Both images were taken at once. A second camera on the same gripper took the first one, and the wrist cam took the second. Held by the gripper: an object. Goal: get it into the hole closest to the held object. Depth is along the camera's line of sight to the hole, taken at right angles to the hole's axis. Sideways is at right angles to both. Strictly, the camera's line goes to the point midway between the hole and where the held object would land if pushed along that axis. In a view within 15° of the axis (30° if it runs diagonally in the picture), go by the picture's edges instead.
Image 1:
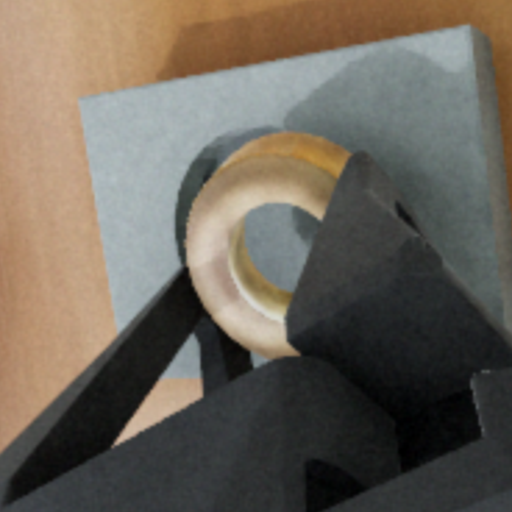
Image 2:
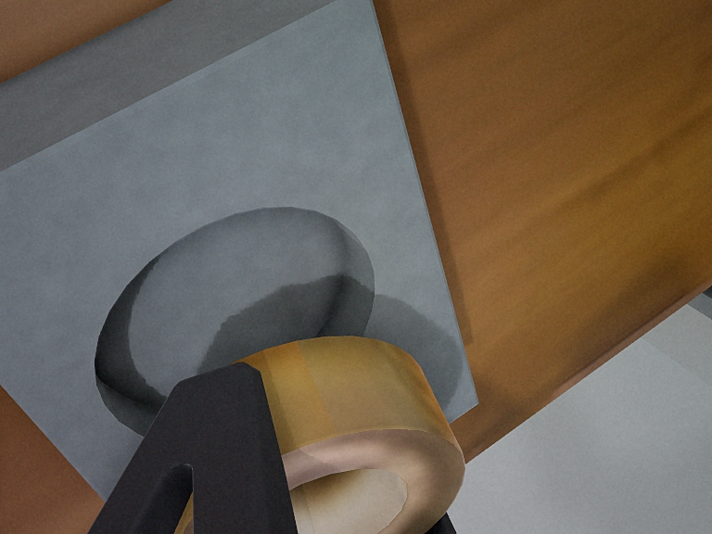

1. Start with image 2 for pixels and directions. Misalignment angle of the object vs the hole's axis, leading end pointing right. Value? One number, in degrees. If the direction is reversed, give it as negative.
15
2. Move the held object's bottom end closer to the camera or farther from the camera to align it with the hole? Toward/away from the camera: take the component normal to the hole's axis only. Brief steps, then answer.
Image 2: leading end at (293, 425), hole at (246, 332)
Image 1: leading end at (297, 237), hole at (259, 232)
Let g be the gap along the axis, d the offset away from image 2's camera, and s the offset to the right in image 2
s ≈ -2.6 mm
In image 2 it looks 17.1 mm out along the axis: 0.66 g + 0.75 d + 0.01 s = 17.1
In image 1 it looks -7.5 mm out along the axis: 0.42 g - 0.91 d - 0.07 s = -7.5
Solving: g = 10.7 mm, d = 13.4 mm
Answer: Closer
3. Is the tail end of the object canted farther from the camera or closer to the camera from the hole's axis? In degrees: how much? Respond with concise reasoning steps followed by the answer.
Leading end at (293, 425)
10 mm back along its center line: (308, 475)
If it were straight, that would be at (320, 464)
The difference has a component of 3.3 px farther from the camera
At about 3.96 px/mm, that's 3.3 / 3.96 = 0.8 mm
Its tail end leans asin(0.8 / 10) = 5° that way, so its leading end points closer to the camera
Answer: Farther, 5°
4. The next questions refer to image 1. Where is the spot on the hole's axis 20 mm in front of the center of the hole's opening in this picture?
(221, 243)
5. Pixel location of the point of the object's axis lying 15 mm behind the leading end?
(281, 264)
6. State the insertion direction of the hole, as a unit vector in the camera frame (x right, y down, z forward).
[0.32, -0.14, 0.93]
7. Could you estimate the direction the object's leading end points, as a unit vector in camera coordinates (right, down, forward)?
[0.18, -0.37, 0.91]
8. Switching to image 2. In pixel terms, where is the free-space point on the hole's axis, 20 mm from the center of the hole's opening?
(299, 404)
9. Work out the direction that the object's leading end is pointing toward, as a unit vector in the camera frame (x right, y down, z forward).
[-0.30, -0.65, 0.70]
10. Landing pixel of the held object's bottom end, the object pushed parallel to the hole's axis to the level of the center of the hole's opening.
(267, 388)
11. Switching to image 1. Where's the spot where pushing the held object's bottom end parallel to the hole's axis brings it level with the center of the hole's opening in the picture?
(314, 231)
